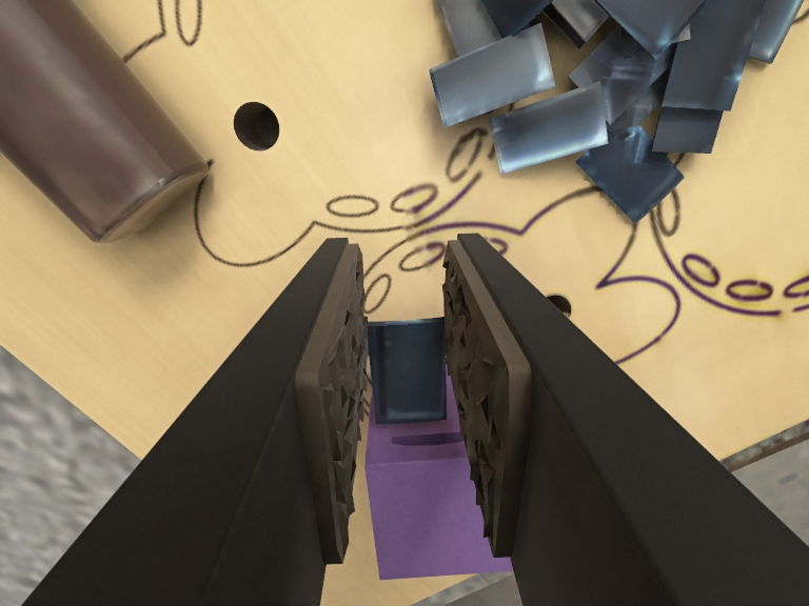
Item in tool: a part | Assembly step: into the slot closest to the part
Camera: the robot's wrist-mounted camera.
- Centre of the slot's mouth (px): [433, 439]
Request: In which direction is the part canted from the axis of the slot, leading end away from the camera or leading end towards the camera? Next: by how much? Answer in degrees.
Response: Away, 1 degree
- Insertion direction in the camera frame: [0.06, 0.92, 0.39]
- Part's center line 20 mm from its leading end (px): [406, 341]
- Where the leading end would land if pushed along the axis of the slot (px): [412, 429]
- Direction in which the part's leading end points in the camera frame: [0.06, 0.92, 0.40]
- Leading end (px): [411, 421]
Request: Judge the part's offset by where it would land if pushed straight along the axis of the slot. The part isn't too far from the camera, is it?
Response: Yes, it is.
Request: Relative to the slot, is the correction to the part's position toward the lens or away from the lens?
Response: Toward the lens
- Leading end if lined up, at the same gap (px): [432, 430]
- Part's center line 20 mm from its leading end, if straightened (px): [405, 340]
